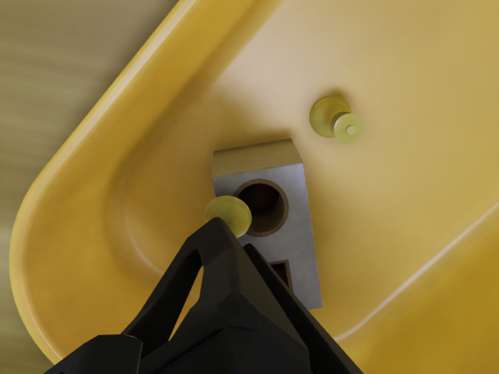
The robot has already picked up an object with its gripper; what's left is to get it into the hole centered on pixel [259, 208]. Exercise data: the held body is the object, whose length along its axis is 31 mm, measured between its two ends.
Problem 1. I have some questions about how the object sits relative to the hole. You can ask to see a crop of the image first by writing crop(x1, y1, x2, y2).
crop(170, 150, 330, 310)
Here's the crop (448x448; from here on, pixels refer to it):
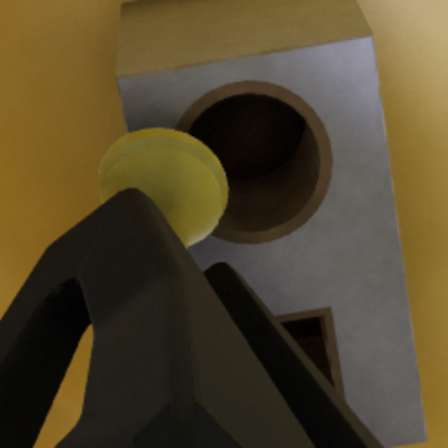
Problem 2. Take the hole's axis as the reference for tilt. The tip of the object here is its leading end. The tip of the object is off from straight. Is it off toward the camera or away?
toward
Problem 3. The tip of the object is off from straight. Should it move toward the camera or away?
away
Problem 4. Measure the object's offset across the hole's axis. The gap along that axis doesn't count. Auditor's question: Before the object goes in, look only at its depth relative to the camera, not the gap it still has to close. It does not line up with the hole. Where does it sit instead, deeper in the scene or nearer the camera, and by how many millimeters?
Nearer the camera, 2 mm
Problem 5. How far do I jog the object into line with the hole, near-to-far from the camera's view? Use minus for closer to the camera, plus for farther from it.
+2 mm
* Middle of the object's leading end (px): (163, 180)
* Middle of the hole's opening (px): (250, 163)
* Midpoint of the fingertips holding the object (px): (143, 258)
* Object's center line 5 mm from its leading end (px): (159, 207)
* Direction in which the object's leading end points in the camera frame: [0.06, -0.61, 0.79]
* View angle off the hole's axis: 21°
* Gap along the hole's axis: 8 mm
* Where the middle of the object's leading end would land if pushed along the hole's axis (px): (163, 158)
